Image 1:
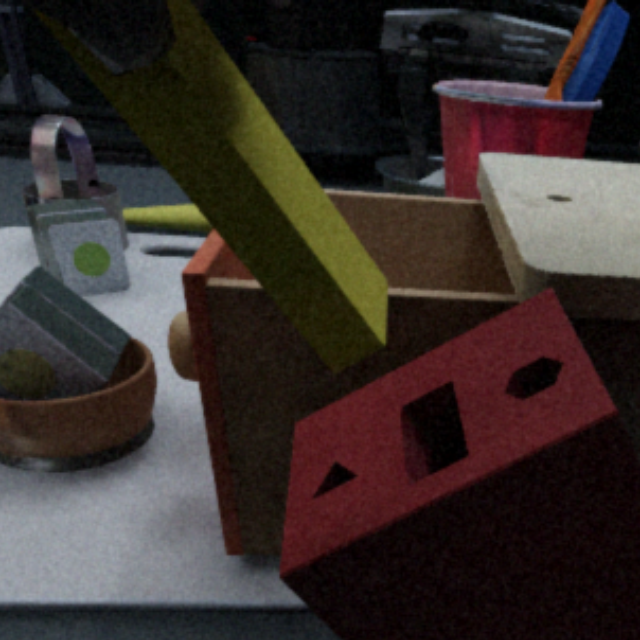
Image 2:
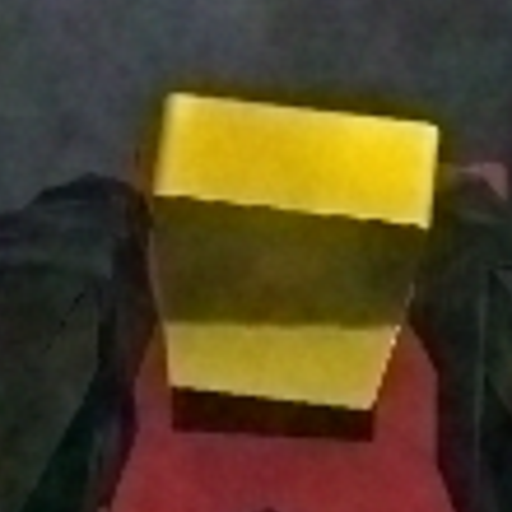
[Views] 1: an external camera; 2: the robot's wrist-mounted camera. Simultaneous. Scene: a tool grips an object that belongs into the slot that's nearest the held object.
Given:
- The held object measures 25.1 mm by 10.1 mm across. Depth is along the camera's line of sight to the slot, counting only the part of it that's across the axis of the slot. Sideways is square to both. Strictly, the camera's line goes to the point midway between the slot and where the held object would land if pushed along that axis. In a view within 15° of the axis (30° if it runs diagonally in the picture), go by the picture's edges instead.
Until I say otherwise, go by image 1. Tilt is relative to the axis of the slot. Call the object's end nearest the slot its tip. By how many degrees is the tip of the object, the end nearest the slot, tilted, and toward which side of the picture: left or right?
3° to the right

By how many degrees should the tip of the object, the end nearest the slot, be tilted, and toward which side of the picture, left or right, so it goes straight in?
3° to the left

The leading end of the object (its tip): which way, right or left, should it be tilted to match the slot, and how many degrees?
Left, 3°

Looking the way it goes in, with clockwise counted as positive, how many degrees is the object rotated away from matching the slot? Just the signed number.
+4

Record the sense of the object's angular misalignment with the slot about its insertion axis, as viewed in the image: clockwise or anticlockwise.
clockwise

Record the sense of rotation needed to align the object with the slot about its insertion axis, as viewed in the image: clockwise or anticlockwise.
anticlockwise

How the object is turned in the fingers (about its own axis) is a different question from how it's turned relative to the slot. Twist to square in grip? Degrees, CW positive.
-5°
